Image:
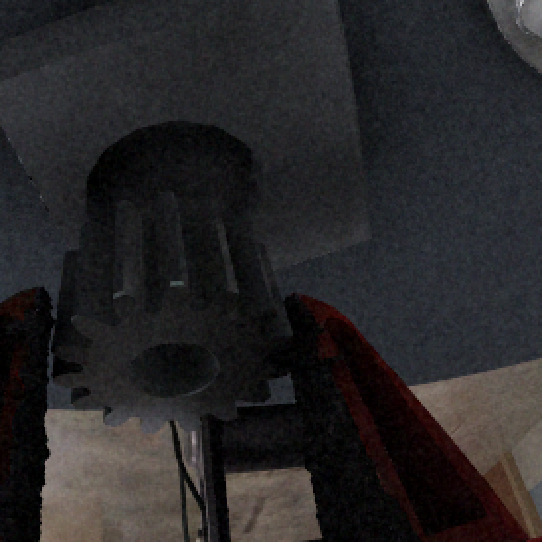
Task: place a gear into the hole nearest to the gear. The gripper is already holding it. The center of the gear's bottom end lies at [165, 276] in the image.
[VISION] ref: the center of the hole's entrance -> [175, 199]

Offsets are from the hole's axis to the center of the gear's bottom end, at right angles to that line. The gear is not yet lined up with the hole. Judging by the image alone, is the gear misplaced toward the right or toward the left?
Toward the left

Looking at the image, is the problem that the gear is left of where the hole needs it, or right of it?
It's left of it.

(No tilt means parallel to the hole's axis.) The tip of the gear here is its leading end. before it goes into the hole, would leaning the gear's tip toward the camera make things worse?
no

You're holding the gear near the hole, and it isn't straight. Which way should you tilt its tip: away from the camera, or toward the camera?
toward

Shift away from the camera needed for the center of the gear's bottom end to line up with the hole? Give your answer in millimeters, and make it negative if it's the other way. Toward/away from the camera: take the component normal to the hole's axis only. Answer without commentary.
4.1

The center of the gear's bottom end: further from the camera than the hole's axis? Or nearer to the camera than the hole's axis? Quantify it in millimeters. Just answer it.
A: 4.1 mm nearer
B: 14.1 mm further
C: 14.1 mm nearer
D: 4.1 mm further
A

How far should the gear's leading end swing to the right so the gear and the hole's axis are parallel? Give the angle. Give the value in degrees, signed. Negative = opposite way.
0.0
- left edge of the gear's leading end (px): [64, 285]
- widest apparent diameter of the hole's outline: 180 px
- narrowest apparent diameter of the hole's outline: 142 px
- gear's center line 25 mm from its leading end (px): [173, 371]
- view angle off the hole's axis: 37.9°
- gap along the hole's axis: 30.5 mm
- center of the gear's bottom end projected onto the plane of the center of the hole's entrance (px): [157, 188]
